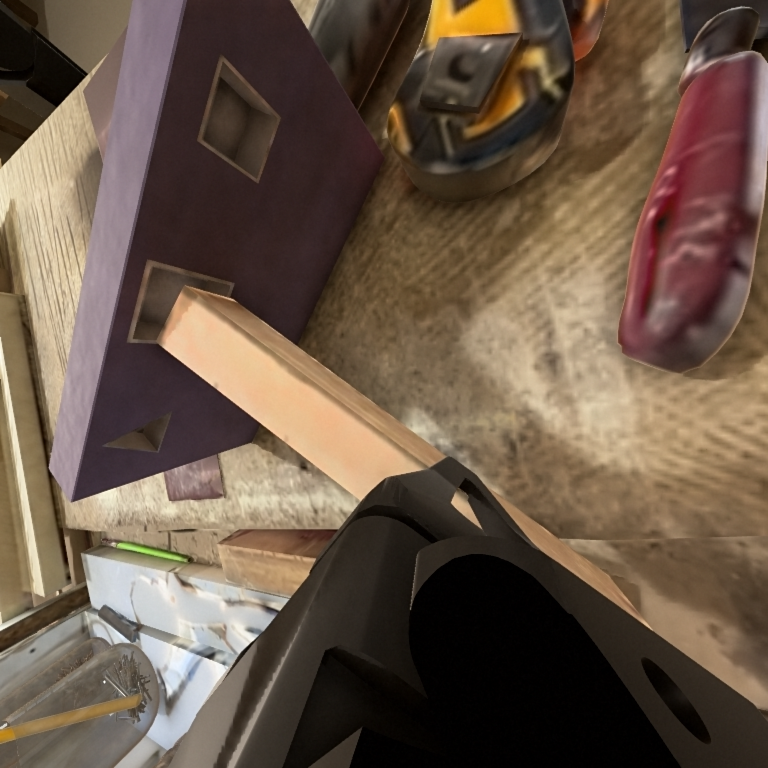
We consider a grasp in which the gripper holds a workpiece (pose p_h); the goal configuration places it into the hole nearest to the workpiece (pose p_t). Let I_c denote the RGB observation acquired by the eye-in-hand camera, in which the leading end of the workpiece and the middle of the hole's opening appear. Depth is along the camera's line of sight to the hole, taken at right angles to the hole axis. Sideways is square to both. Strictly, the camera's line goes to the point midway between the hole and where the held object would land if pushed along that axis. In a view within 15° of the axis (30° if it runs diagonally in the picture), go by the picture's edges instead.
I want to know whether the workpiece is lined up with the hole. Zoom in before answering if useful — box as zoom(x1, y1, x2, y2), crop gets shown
zoom(40, 180, 340, 480)
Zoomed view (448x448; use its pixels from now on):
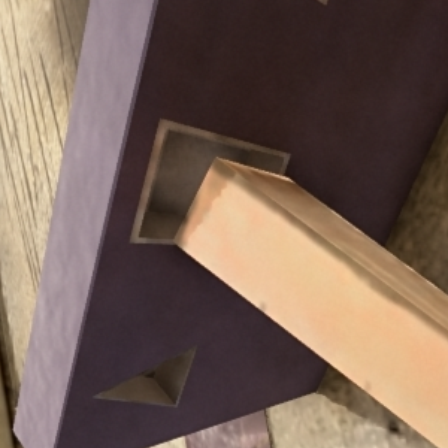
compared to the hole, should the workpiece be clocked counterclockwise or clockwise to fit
counterclockwise
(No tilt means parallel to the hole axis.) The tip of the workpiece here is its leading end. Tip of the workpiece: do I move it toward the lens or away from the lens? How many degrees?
Away from the lens, 11°
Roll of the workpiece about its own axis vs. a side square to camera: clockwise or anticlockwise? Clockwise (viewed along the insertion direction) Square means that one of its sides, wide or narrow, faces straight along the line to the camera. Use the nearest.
Anticlockwise
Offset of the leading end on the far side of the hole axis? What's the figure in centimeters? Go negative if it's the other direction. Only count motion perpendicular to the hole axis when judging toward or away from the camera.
+0.29
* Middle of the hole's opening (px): (217, 194)
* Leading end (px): (235, 207)
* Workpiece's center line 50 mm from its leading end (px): (368, 307)
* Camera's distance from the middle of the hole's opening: 14.9 cm
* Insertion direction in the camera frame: [-0.77, -0.57, 0.29]
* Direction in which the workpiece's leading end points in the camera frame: [-0.81, -0.59, 0.08]
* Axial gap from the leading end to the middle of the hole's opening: 0.47 cm
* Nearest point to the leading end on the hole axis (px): (226, 202)
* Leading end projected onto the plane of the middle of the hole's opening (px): (226, 198)
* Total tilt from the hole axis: 12°
